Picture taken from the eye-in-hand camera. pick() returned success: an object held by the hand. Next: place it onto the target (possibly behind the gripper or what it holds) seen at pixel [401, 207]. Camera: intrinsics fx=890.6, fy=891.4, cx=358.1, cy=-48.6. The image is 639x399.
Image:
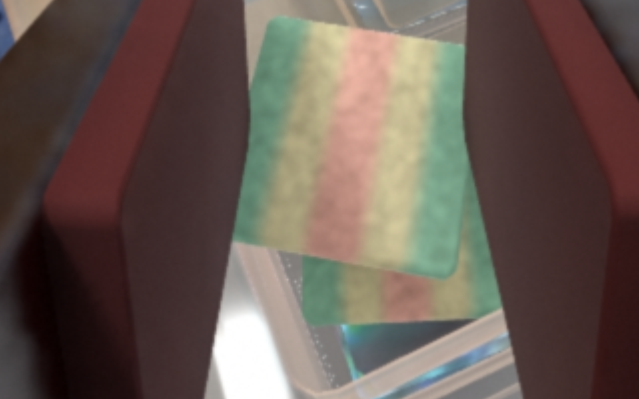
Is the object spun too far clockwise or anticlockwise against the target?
clockwise

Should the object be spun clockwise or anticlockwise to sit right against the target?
anticlockwise

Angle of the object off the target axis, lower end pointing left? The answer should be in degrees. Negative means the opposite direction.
+4

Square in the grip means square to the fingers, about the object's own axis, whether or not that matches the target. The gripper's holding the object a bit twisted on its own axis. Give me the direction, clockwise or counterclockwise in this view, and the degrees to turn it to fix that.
Counterclockwise, 11°

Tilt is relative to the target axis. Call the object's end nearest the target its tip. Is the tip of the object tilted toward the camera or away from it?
away

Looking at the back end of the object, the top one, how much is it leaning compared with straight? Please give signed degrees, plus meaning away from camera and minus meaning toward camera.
-4°

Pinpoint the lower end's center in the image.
[354, 144]

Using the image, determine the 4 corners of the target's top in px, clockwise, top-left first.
[302, 119], [490, 108], [517, 310], [299, 321]

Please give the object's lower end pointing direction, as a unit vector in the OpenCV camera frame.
[-0.01, 0.58, 0.82]

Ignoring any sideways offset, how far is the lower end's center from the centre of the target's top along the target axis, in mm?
14.2 mm

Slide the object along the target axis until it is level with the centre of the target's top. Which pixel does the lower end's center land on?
[364, 207]
